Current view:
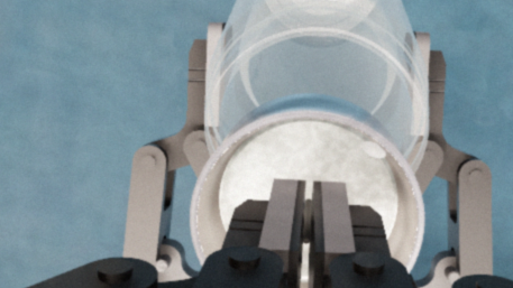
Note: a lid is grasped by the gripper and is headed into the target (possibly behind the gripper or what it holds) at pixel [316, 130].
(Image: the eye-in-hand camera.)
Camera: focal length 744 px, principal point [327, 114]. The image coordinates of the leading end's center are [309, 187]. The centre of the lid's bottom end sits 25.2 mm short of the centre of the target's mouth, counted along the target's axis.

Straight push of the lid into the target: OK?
Not yet. Swing the lid's back end 8 deg to the far side, pivoting on its leading end. Move the lid 4 mm to the near side. Then guide it straight in.
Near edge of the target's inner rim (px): [319, 34]
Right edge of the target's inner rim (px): [415, 133]
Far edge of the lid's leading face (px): [306, 274]
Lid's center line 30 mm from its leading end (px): [306, 240]
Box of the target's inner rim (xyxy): [217, 35, 416, 215]
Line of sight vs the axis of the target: 25 deg
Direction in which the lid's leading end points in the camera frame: [0.00, -0.27, 0.96]
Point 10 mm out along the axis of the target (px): [316, 146]
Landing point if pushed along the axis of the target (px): [311, 142]
